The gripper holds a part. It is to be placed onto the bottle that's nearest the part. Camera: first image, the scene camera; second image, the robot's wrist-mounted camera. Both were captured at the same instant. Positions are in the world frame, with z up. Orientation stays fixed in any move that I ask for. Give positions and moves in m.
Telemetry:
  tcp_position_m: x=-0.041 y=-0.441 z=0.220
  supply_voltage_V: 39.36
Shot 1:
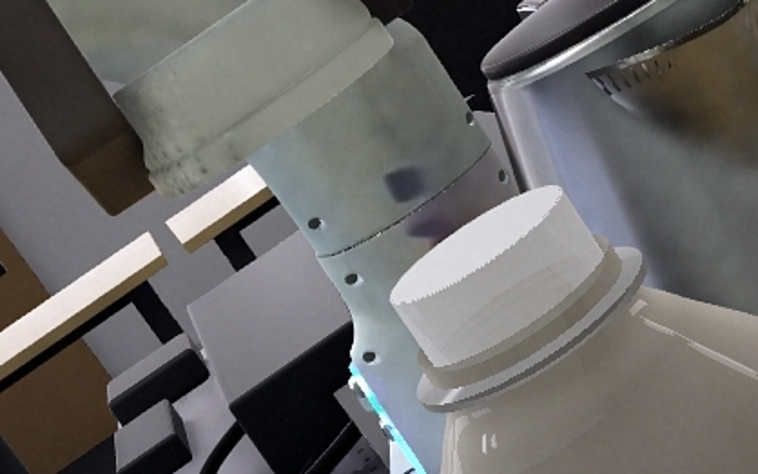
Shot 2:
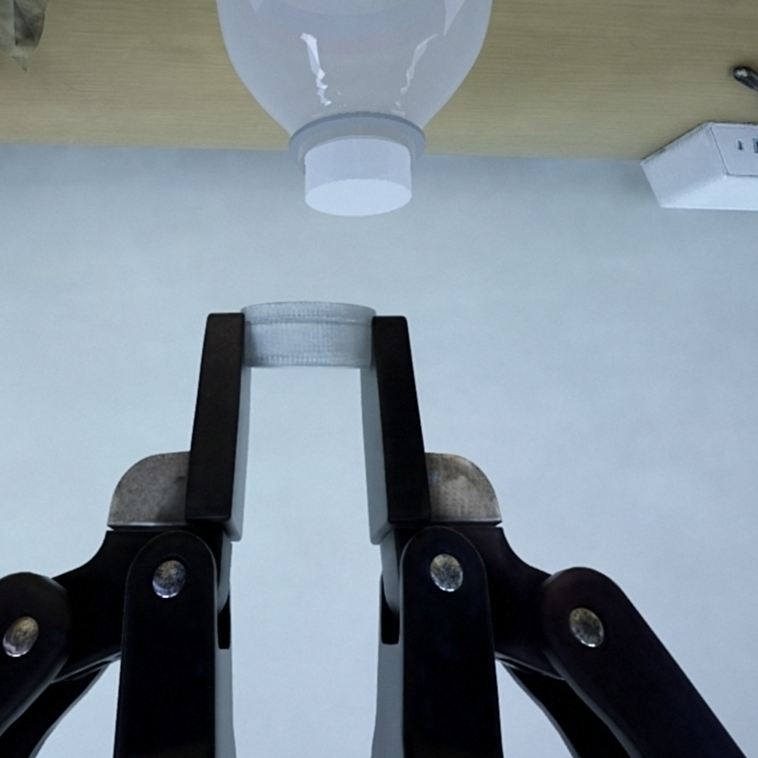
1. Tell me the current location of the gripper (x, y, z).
x=-0.041 y=-0.441 z=0.220

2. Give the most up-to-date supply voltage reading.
39.36 V

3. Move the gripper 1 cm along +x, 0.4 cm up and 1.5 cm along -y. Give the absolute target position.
x=-0.031 y=-0.456 z=0.224

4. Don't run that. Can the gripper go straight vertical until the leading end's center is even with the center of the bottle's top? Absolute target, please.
x=-0.041 y=-0.441 z=0.197
